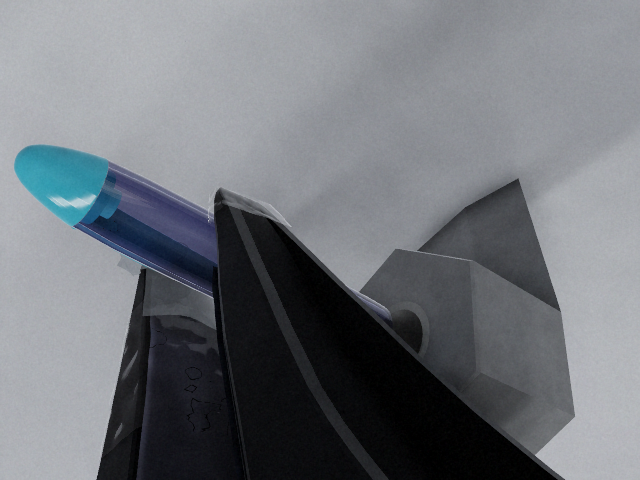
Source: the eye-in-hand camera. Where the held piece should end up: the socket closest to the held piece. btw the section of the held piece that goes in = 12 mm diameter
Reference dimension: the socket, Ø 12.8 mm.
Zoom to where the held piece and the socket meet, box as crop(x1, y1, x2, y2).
crop(320, 280, 440, 400)
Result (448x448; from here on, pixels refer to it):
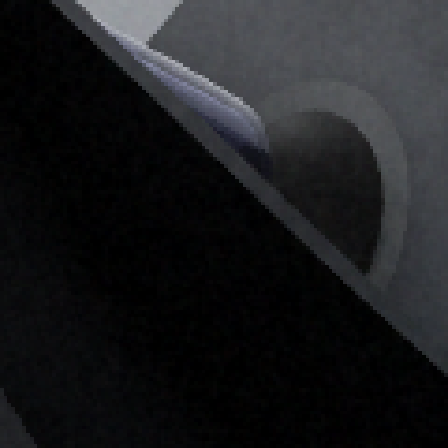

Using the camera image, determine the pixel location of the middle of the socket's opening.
(282, 236)

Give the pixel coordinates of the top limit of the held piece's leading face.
(234, 96)

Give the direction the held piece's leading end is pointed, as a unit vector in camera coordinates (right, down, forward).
[0.73, 0.43, 0.54]

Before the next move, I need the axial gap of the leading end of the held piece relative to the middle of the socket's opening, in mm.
3 mm

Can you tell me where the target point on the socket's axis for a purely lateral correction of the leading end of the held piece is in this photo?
(233, 214)

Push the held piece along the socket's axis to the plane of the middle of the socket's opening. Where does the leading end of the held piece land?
(230, 229)

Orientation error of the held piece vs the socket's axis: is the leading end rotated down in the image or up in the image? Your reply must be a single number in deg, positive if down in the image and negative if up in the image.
2.2

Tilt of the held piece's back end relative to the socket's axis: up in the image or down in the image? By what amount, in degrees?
up, 2.2°

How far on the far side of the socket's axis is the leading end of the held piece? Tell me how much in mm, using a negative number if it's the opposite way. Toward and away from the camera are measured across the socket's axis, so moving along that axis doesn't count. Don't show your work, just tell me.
4

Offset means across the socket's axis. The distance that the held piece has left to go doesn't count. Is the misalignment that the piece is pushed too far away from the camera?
Yes

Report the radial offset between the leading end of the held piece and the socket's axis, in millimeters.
4 mm
